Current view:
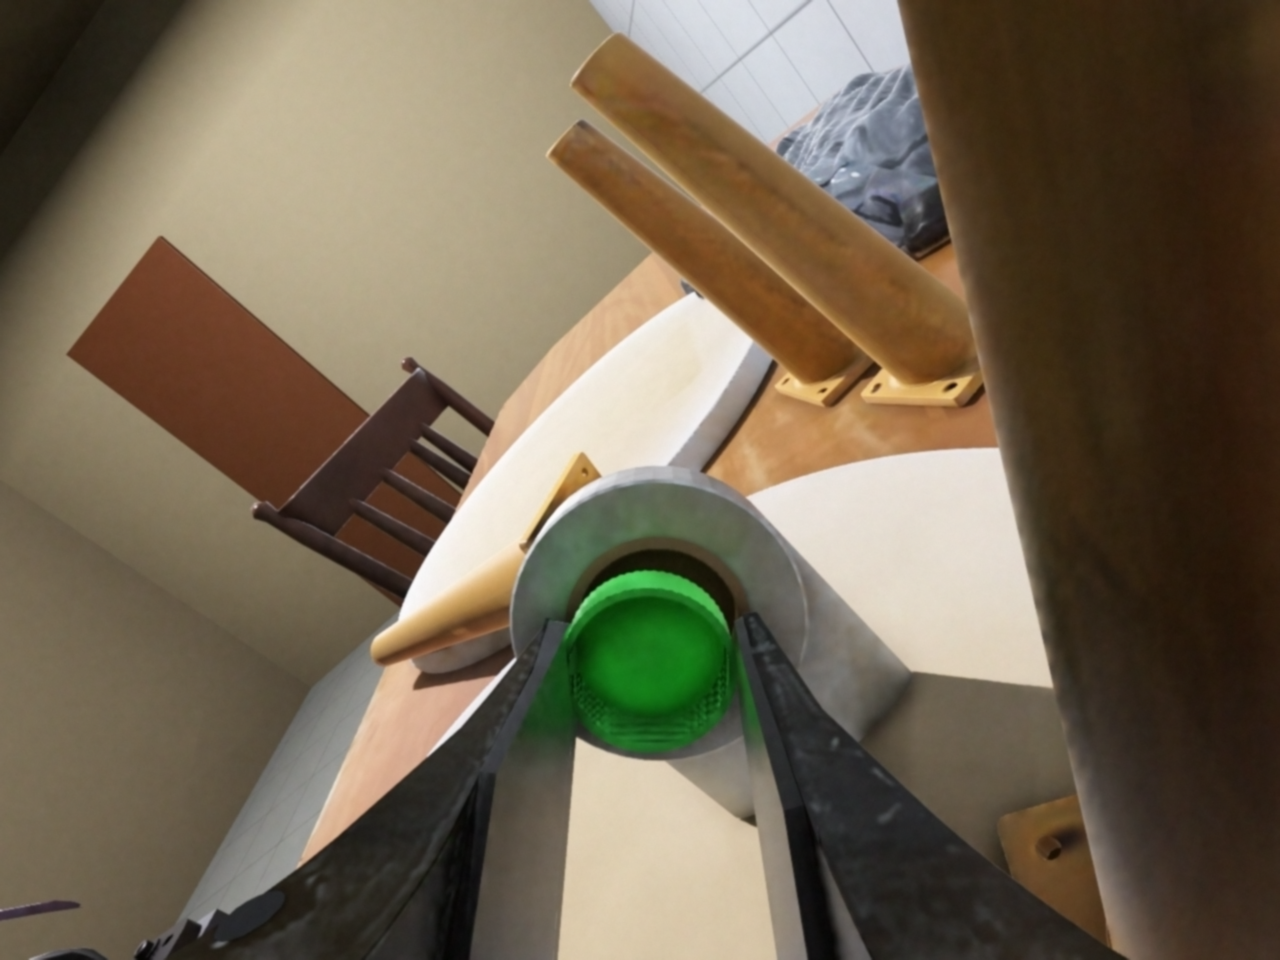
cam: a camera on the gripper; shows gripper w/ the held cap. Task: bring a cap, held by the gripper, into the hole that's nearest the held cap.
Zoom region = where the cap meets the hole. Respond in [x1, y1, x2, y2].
[490, 460, 790, 760]
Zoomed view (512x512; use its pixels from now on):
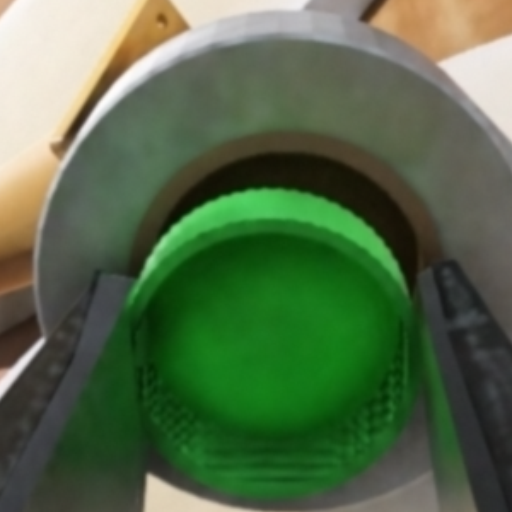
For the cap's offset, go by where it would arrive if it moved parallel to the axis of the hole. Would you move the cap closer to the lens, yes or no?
Yes
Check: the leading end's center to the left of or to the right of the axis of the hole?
left
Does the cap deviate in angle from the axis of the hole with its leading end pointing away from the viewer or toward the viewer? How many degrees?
1° toward
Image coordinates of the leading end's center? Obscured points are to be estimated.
(271, 314)
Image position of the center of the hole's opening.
(286, 284)
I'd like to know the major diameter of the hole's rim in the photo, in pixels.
276
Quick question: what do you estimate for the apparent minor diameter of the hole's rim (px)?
259
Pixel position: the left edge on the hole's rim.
(148, 282)
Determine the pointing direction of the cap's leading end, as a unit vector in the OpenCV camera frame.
[0.02, -0.20, 0.98]
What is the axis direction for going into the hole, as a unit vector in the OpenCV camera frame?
[0.02, -0.18, 0.98]
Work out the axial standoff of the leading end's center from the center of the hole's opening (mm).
3.3
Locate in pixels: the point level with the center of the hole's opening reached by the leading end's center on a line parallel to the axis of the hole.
(272, 303)
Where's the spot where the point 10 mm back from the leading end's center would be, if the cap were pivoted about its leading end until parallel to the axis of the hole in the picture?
(271, 352)
